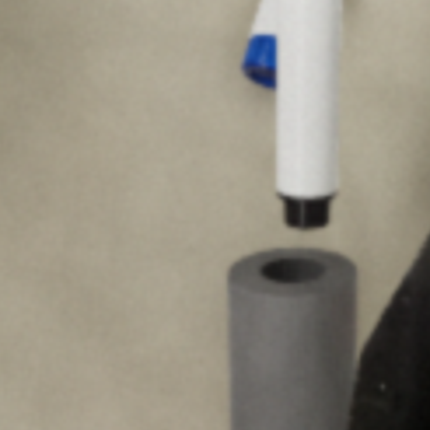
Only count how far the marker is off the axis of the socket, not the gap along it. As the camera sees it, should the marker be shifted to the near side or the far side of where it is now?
the near side
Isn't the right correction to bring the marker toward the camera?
Yes
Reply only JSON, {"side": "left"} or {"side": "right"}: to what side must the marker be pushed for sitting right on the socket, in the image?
{"side": "left"}
